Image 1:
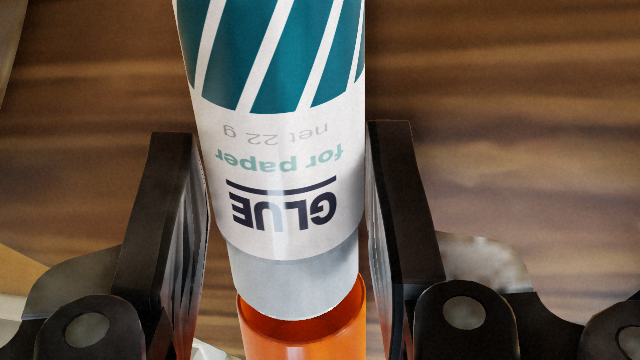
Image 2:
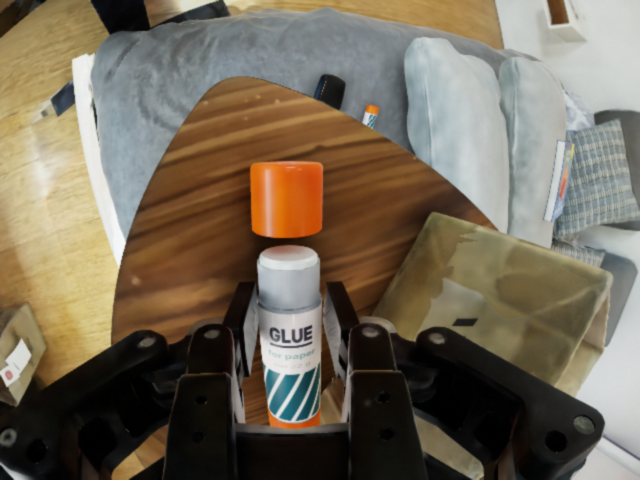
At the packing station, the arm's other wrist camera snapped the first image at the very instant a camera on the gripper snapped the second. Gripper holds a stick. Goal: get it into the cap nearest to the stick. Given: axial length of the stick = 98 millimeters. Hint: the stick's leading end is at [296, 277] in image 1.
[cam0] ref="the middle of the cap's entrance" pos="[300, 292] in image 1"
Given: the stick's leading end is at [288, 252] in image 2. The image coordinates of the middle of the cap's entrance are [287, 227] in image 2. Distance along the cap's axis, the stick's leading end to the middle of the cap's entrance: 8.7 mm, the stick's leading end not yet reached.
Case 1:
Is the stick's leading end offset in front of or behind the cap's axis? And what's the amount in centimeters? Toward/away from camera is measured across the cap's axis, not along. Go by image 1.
In front, 0.37 cm

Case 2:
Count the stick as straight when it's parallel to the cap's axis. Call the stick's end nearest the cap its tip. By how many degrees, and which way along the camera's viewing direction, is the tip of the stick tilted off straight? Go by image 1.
2.8° away from the camera

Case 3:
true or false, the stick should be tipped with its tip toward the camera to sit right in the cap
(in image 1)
true
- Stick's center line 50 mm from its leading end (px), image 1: [274, 55]
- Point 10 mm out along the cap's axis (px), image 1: [297, 258]
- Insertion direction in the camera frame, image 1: [0.05, 0.78, 0.62]
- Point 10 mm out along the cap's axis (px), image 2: [287, 252]
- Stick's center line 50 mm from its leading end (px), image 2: [291, 357]
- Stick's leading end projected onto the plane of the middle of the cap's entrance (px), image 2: [287, 230]
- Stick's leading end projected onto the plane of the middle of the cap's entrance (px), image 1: [299, 306]
